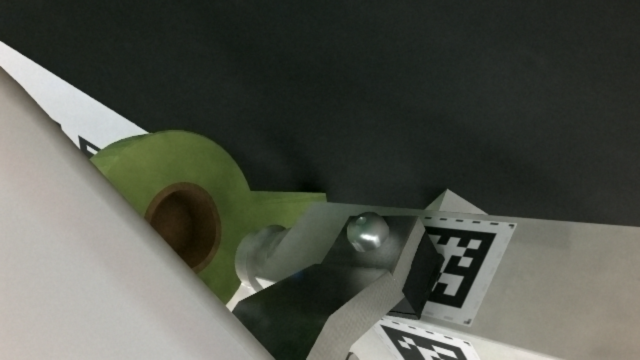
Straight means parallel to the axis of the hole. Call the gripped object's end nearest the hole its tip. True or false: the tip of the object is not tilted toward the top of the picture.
False
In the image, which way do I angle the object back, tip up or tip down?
Tip down
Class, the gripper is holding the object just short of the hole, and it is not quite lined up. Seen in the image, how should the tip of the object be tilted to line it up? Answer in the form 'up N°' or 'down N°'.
down 5°
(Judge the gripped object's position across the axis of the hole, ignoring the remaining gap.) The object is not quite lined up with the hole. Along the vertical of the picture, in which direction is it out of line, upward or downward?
Downward
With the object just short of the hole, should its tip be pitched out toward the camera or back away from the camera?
Out toward the camera
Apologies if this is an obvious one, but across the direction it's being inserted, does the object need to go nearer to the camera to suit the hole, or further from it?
nearer
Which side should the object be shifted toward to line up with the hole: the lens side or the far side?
the lens side
